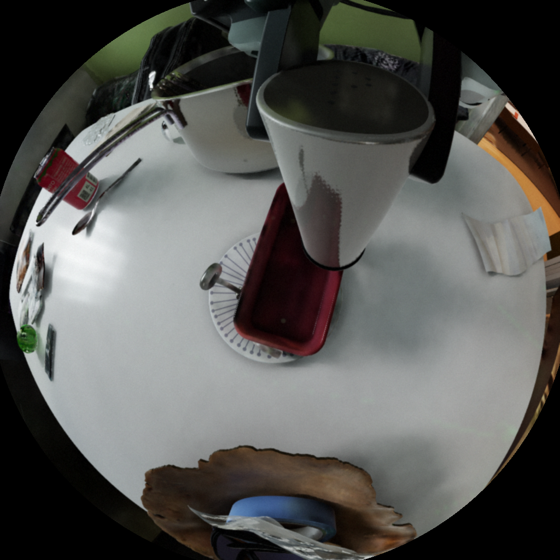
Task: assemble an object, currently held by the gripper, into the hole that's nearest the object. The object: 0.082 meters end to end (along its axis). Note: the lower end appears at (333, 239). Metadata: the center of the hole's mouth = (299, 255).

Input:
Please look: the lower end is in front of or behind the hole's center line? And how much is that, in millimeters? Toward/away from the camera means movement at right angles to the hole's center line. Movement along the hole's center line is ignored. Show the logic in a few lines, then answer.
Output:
Lower end at (333, 239), hole at (299, 255)
Gap along the axis ≈ 6.9 mm
Pushed straight in, it lands at (331, 244)
Its miss has a component of 18.6 px away from the viewer
Scale that way ≈ 1.71 px/mm
Offset = 18.6 / 1.71 = 10.9 mm
=> behind, 10.9 mm
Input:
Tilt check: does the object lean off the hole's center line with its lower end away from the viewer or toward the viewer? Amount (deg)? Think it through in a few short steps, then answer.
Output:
If it were straight, the object would be seen about 25° from end-on
It's seen about 20° from end-on
Its upper end leans 25 - 20 = 5° toward the viewer, so its lower end points away from the viewer
=> away, 5°
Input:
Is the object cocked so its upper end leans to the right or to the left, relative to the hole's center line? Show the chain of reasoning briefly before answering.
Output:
Lower end at (333, 239)
50 mm back along its center line: (340, 183)
If it were straight, that would be at (357, 176)
The difference has a component of 15.3 px to the left
At about 3.33 px/mm, that's 15.3 / 3.33 = 4.6 mm
Its upper end leans asin(4.6 / 50) = 5° that way, so its lower end points to the right
=> left
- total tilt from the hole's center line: 7°
